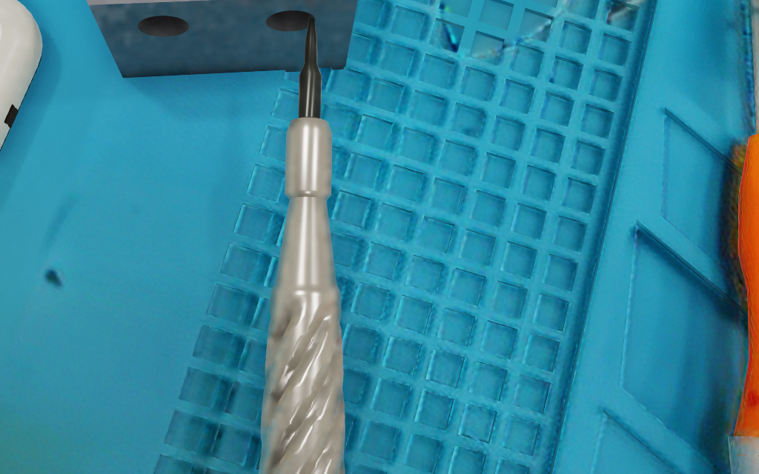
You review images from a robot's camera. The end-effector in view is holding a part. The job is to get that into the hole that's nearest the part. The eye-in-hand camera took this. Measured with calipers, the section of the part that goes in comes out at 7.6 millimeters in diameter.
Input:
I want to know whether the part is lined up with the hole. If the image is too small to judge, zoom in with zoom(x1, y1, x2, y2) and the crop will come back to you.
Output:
zoom(210, 0, 450, 240)
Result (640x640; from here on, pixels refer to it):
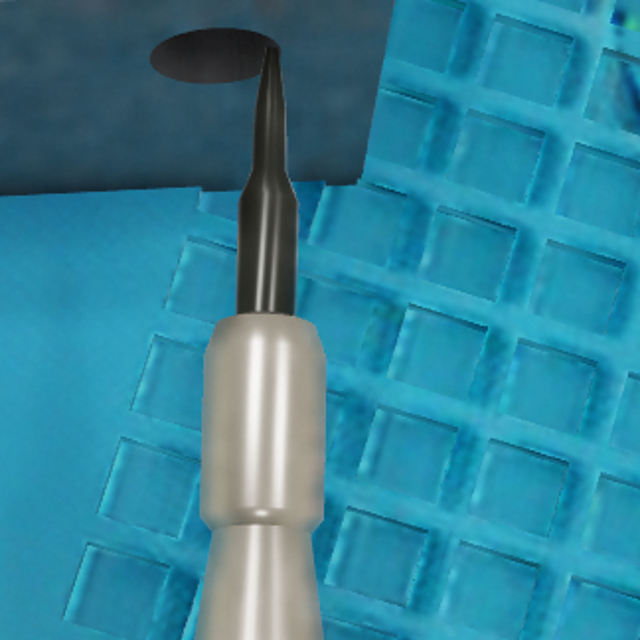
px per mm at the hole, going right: 15.6
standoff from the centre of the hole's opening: 1.1 mm
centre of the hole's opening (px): (215, 56)
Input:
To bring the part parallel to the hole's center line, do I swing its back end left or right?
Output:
right
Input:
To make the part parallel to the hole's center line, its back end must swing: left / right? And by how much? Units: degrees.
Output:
right, 5.7 degrees
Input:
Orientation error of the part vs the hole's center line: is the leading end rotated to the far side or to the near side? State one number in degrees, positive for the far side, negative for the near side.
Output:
-2.9
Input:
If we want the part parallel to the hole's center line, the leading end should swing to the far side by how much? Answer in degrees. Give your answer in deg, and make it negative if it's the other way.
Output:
2.9
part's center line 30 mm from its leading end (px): (261, 517)
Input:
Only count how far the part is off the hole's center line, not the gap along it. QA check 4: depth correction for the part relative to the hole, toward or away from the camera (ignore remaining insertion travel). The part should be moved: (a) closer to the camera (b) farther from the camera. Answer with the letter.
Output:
b
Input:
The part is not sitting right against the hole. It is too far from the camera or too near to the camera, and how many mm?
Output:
Too near to the camera, by 3.1 mm.
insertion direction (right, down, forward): [-0.09, -0.98, 0.18]
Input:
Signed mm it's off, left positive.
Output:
-3.6 mm
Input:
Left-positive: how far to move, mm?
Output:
3.6 mm
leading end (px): (271, 48)
